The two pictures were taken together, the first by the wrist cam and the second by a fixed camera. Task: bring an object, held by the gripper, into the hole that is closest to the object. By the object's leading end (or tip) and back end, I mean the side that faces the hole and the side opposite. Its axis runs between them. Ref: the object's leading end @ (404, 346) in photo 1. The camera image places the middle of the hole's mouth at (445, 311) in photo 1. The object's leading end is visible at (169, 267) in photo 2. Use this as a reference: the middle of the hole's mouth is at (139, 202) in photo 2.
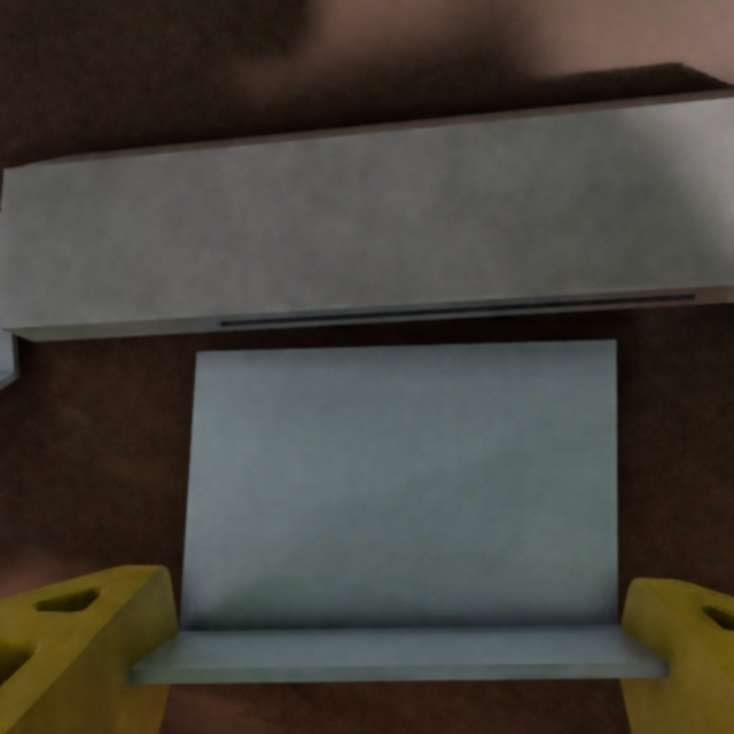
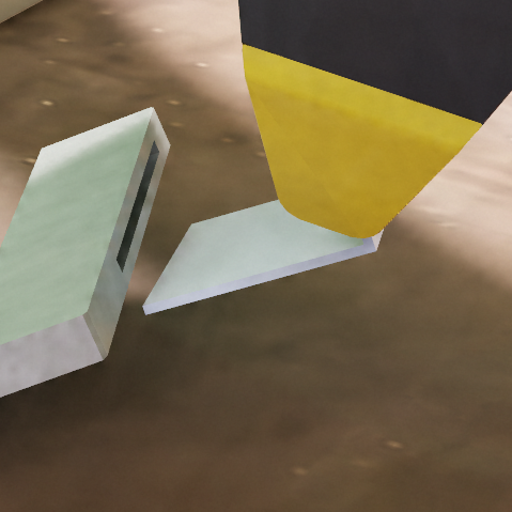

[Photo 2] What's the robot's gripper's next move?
Tilt the object's back end 3.7° toward the top of the picture, pivoting on its leading end. Roll it 7.7° counterclockwise, as seen from its back end. Move the object 11.6 mm toward the top of the picture and 3.0 mm to the far side. Then guide it straight in.
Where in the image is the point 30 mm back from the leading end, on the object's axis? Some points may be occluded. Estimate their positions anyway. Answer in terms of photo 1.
(410, 576)
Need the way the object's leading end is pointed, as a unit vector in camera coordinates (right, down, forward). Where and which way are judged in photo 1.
[-0.02, -0.99, 0.13]
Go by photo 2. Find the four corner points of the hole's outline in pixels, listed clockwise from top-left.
(154, 139), (159, 152), (122, 272), (116, 259)
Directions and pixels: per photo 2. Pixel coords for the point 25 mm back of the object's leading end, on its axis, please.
(314, 224)
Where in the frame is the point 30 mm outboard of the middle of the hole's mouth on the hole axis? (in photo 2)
(307, 140)
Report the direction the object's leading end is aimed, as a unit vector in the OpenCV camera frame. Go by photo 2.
[-0.94, 0.28, 0.19]
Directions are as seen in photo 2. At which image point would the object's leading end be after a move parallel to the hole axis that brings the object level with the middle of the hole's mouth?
(159, 271)
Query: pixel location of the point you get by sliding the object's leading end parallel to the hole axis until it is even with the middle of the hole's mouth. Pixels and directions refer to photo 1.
(403, 333)
